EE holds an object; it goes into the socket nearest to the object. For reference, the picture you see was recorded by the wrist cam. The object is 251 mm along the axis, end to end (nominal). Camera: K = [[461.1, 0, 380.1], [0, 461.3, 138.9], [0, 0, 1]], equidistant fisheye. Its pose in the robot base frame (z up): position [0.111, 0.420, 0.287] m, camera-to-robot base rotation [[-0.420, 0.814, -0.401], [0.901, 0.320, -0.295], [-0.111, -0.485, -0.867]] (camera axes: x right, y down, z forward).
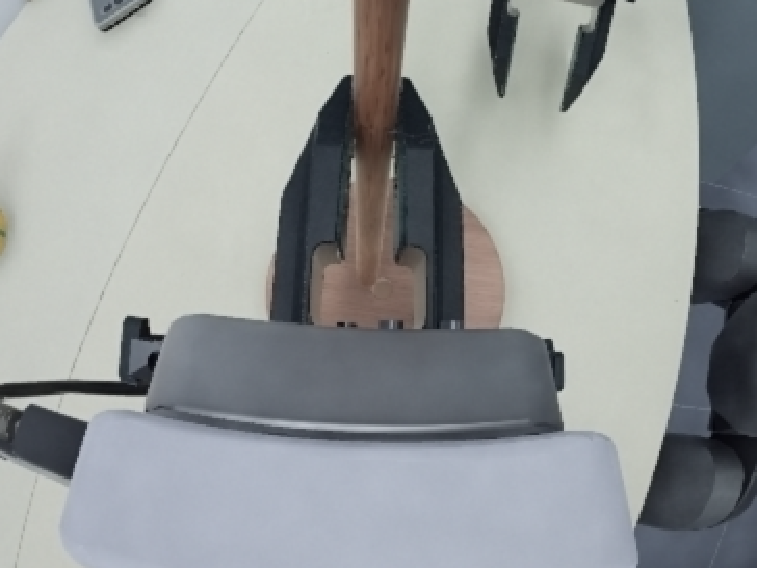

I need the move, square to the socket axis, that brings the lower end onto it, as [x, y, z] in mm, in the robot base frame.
[0.3, 6.9, 0.0]

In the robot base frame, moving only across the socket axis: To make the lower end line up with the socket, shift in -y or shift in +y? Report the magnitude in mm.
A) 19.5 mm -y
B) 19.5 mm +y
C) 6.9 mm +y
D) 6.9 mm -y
C

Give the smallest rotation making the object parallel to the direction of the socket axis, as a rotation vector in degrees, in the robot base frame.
[6, 8, 0]

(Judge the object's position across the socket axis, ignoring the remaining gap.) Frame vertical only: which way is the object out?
Toward the top

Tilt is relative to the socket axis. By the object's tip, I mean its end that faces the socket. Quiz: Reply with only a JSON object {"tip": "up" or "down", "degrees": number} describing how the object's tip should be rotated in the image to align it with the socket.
{"tip": "up", "degrees": 5}

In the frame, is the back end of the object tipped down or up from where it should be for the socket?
up

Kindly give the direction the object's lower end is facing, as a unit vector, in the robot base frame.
[0.14, -0.10, -0.99]
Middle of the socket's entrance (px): [381, 287]
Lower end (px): [367, 276]
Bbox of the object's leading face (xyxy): [356, 266, 378, 286]
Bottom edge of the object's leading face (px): [367, 286]
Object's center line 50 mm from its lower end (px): [369, 245]
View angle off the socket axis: 12°
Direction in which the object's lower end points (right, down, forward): [-0.04, 0.56, 0.83]

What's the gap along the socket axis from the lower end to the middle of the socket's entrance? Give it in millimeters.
Can't tell exactly from nearly end-on: probably 5 to 34 mm. A side view would settle it.
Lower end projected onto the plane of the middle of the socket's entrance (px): [371, 282]
